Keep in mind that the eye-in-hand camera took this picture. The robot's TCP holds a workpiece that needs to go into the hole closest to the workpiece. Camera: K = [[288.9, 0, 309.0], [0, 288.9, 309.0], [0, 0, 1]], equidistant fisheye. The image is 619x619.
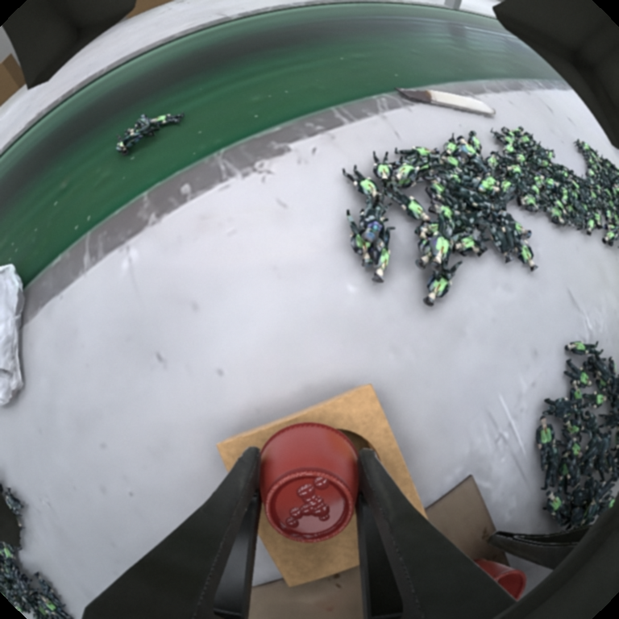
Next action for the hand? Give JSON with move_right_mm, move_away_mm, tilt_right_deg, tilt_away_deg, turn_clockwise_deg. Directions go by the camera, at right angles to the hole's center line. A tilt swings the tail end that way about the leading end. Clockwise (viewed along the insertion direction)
{"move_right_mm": 8.6, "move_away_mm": 6.1, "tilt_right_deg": 1, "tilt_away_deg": -6, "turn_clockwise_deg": 0}

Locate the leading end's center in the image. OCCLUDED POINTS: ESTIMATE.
[308, 469]

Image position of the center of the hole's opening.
[332, 476]

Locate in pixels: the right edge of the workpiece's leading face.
[359, 460]

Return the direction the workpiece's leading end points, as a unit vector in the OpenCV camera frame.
[-0.01, 0.17, 0.99]

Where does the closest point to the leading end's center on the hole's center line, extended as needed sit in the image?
[334, 480]

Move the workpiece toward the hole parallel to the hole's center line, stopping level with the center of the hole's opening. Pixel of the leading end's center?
[308, 466]

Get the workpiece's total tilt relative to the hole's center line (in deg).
7°
